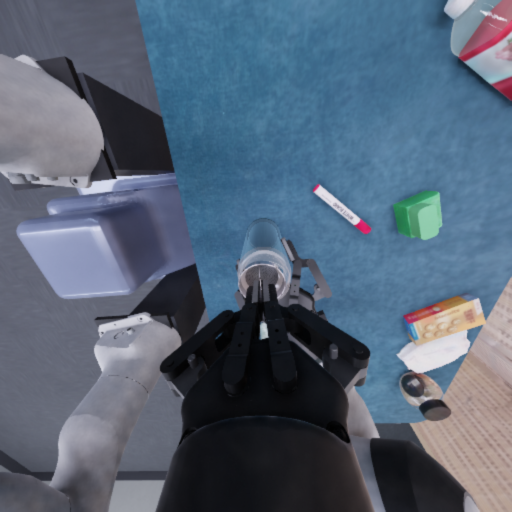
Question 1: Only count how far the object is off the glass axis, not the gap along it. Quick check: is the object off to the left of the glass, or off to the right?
It's off to the left.
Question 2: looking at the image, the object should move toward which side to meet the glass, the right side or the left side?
the right side
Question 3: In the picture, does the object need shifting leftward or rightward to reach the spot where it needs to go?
It needs shifting rightward.
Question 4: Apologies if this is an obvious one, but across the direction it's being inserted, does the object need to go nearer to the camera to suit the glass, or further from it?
further
